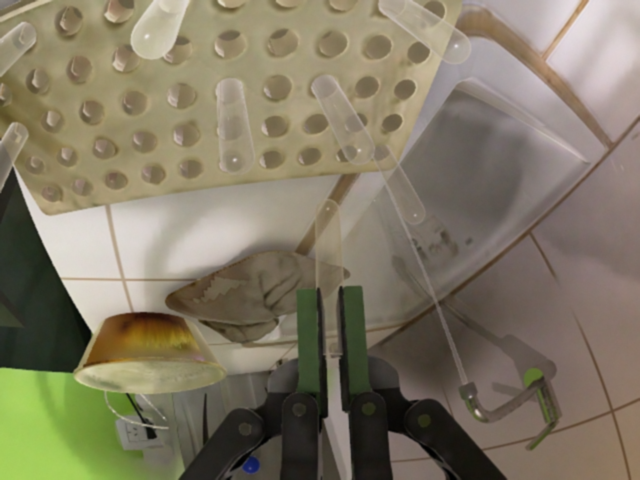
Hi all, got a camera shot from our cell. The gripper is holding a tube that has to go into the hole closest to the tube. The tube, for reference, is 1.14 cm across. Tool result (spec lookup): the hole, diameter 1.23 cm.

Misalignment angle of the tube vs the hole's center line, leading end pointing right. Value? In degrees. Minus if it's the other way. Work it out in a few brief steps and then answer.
Leading end at (327, 201)
50 mm back along its center line: (330, 302)
If it were straight, that would be at (360, 297)
The difference has a component of 30.3 px left
At about 2.54 px/mm, that's 30.3 / 2.54 = 11.9 mm
Its tail end leans asin(11.9 / 50) = 14° that way, so its leading end points right
Answer: +14
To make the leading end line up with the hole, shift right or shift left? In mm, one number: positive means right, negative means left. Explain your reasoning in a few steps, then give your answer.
Leading end at (327, 201), hole at (310, 156)
Gap along the axis ≈ 32.5 mm
Pushed straight in, it lands at (310, 156)
Its miss has a component of 0.5 px right
Scale that way ≈ 1.87 px/mm
Offset = 0.5 / 1.87 = 0.3 mm
Answer: -0.3
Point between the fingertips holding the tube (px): (330, 299)
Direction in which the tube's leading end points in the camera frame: [-0.01, -0.85, 0.52]
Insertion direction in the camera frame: [-0.25, -0.81, 0.52]
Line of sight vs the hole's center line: 44°
